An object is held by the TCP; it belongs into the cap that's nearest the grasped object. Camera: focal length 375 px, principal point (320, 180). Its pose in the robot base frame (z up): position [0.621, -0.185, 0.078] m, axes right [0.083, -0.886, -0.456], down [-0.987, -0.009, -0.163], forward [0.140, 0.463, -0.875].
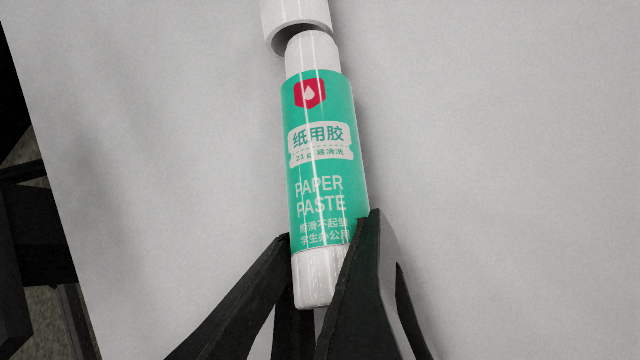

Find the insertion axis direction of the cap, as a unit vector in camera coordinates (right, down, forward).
[-0.15, -0.95, 0.26]
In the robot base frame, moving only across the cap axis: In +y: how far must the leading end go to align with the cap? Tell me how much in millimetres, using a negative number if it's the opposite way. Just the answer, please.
3.0
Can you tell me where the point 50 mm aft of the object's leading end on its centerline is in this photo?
(324, 173)
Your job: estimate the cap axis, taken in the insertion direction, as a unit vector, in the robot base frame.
[0.97, 0.26, 0.00]
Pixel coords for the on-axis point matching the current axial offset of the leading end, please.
(300, 48)
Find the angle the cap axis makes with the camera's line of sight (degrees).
55°
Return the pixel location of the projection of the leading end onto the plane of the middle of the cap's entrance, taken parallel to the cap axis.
(309, 41)
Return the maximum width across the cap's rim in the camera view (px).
57 px
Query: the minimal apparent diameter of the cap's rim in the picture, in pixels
35 px
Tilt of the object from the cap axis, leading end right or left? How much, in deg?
right, 3°
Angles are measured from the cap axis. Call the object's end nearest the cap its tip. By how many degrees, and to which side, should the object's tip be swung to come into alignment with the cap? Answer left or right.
3 degrees, left
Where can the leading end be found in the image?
(310, 47)
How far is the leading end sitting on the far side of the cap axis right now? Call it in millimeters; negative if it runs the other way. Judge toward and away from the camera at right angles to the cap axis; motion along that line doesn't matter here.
0.5
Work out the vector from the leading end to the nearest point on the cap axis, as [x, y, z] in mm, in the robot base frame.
[-0.8, 3.0, 1.9]
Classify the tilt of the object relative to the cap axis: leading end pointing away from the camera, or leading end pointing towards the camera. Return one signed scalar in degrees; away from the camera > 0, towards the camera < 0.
6
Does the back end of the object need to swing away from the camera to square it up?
Yes
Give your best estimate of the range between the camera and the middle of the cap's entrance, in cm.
14.7 cm
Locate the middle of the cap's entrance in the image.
(299, 42)
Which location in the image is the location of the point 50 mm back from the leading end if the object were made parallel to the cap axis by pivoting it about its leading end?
(332, 177)
